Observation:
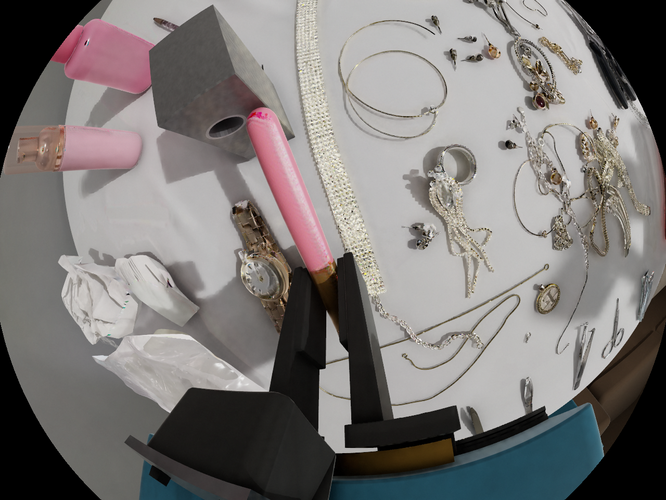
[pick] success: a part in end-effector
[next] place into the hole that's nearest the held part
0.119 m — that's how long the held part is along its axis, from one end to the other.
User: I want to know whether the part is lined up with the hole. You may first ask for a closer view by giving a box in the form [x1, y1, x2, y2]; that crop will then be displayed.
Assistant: [150, 20, 370, 240]
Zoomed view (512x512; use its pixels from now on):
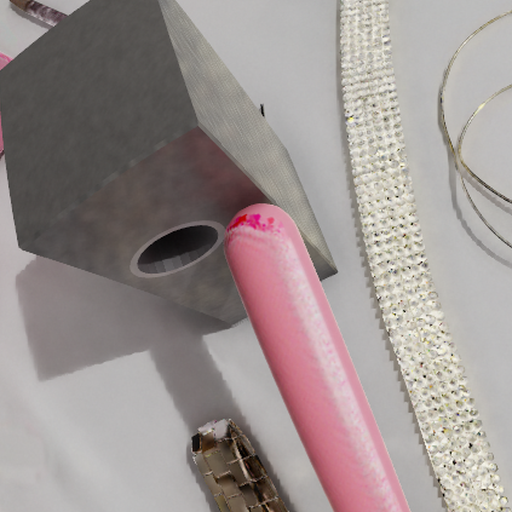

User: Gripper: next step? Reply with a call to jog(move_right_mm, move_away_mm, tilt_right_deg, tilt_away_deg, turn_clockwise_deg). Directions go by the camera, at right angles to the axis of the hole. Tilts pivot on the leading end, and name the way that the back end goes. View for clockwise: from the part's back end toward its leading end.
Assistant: jog(-13.8, 6.7, -2, -12, 0)
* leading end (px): (247, 208)
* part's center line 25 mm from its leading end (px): (301, 337)
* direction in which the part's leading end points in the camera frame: [-0.35, -0.86, -0.37]
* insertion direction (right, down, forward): [-0.37, -0.91, -0.16]
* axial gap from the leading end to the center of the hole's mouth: 0.9 mm
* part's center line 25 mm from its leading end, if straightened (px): (296, 334)
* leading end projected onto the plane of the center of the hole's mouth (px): (245, 204)
